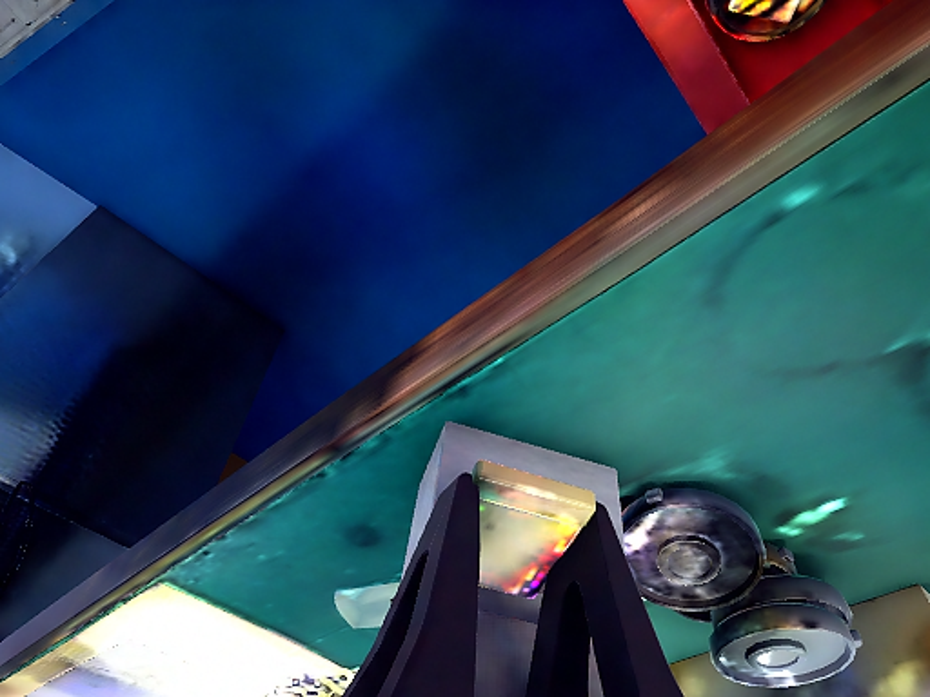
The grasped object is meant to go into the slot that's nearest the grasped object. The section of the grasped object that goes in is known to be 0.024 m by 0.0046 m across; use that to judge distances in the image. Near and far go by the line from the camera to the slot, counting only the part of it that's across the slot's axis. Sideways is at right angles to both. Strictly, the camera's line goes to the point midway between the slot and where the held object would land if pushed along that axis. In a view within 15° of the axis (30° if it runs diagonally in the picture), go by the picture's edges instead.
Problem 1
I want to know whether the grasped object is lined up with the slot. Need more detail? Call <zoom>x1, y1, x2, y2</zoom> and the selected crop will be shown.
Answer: <zoom>250, 267, 680, 697</zoom>
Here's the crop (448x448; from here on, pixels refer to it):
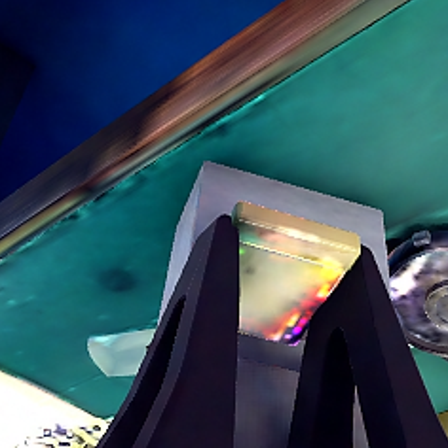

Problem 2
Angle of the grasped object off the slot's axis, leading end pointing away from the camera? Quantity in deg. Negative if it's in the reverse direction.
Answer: -3

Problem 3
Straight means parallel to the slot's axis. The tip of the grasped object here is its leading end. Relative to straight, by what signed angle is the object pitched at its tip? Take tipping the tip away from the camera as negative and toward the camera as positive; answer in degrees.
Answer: +3°

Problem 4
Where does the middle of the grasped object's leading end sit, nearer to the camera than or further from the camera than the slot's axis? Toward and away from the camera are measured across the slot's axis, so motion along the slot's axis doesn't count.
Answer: nearer

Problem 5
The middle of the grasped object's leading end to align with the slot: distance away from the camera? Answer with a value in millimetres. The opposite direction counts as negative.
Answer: 8.7

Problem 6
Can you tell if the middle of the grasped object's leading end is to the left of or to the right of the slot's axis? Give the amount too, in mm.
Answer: 9.8 mm left

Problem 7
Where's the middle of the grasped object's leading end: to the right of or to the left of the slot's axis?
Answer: left

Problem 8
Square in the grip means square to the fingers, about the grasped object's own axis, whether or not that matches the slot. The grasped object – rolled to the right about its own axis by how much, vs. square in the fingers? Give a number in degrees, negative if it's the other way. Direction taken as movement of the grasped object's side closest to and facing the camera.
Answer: -4

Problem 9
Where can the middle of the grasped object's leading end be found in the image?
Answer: [242, 325]

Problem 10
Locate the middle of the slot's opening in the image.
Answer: [281, 351]

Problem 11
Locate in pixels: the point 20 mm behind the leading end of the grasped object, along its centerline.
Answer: [274, 268]

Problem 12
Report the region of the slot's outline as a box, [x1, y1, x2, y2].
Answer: [222, 320, 337, 381]

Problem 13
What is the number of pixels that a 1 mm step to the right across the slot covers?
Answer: 4.6

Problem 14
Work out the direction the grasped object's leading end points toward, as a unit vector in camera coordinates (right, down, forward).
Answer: [-0.29, 0.76, 0.58]

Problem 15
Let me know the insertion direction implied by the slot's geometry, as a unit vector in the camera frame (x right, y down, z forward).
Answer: [-0.29, 0.72, 0.63]

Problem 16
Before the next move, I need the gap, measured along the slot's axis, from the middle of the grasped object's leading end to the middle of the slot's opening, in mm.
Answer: 11.6

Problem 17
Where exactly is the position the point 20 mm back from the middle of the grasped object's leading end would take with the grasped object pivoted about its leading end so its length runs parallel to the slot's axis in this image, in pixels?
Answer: [274, 273]

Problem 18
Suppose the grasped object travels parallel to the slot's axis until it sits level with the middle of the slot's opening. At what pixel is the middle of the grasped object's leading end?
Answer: [226, 351]
